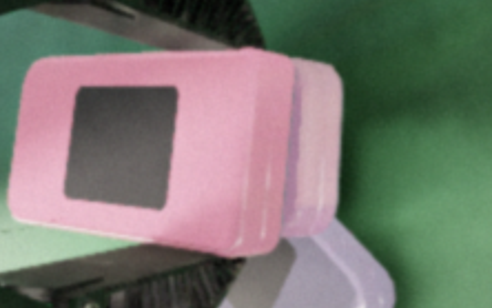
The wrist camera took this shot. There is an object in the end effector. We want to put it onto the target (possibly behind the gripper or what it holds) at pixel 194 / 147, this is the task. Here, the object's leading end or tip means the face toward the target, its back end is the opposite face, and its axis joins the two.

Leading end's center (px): (164, 147)
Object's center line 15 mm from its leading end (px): (119, 144)
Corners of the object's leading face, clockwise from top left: (74, 68), (300, 60), (283, 251), (55, 216)
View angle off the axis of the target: 58°
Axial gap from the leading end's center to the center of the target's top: 15 mm
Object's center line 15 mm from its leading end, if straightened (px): (115, 144)
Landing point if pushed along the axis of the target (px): (207, 149)
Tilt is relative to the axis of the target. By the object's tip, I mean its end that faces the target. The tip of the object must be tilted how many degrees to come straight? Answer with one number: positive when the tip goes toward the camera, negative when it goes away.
+7°
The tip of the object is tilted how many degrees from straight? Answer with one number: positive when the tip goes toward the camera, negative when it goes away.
-7°
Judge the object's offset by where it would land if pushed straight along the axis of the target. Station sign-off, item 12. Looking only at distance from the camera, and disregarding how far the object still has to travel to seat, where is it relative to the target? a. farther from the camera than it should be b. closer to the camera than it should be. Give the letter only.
b
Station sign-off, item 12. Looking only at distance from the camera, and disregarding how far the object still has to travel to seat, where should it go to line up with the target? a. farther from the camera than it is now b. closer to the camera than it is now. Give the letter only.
a
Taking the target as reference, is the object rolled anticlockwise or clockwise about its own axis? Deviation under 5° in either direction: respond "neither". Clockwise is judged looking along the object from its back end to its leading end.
neither
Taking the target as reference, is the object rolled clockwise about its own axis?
Yes
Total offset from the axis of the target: 8 mm
